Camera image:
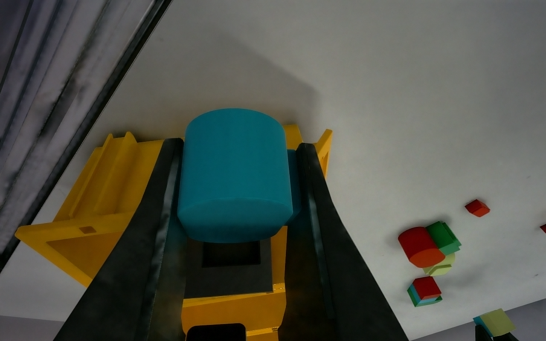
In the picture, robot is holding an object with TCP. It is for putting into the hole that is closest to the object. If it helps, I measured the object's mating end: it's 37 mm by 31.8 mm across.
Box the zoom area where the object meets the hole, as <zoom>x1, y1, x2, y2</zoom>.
<zoom>150, 150, 330, 330</zoom>
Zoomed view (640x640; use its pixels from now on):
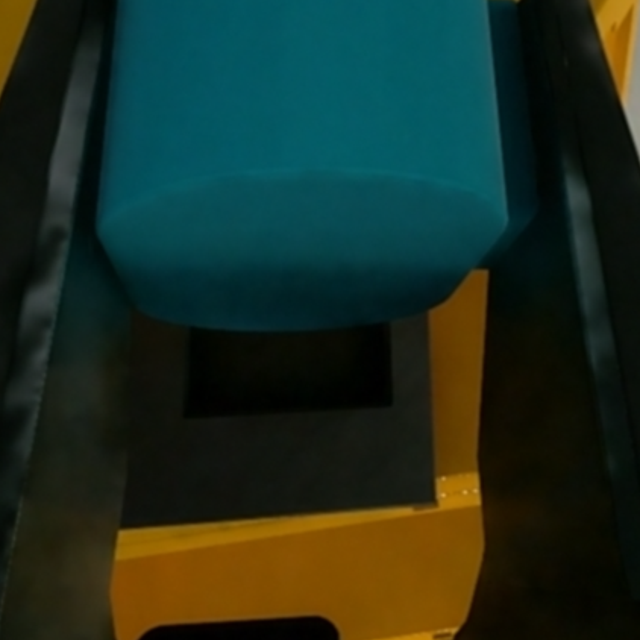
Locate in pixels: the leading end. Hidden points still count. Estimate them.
[292, 220]
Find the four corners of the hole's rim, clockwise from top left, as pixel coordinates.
[187, 231], [387, 226], [392, 406], [182, 419]
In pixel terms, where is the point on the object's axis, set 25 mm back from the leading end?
[299, 159]
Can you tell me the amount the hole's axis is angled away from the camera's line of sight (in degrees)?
1
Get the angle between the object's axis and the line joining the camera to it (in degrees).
17
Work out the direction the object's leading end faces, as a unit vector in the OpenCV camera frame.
[-0.17, 0.44, 0.88]
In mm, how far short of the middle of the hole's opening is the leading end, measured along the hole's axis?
Can't tell exactly when looking along the axis: about 58 to 80 mm. A look from the side would help.
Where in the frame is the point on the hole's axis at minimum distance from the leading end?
[297, 314]
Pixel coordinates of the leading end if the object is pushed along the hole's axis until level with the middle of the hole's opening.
[286, 254]
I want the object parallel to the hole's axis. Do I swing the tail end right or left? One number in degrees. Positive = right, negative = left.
0
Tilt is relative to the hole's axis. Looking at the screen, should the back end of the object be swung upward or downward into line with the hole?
downward
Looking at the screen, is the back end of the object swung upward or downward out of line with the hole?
upward
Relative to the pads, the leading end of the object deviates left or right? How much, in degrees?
1° left
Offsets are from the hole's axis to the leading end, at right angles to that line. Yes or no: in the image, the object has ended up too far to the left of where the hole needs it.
Yes
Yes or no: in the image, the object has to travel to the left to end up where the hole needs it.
No
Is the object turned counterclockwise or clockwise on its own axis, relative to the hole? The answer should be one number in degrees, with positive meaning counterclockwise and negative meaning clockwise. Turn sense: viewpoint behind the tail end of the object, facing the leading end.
-1
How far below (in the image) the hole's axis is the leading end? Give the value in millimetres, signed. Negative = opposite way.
-13
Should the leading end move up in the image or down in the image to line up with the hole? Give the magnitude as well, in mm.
13 mm down
